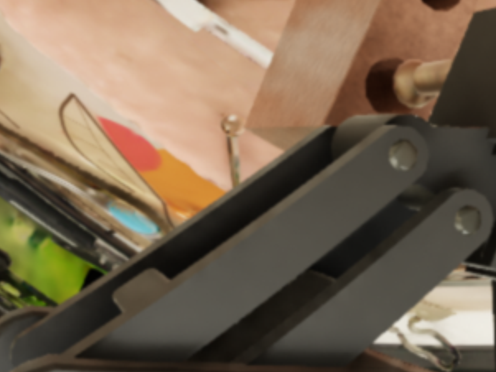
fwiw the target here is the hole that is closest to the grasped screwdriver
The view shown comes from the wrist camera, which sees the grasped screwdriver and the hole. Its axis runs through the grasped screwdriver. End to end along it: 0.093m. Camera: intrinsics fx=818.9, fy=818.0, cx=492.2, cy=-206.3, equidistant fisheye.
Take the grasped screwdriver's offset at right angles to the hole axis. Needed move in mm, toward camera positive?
-3 mm
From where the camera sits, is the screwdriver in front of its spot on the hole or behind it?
in front
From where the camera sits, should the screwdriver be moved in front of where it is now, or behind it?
behind
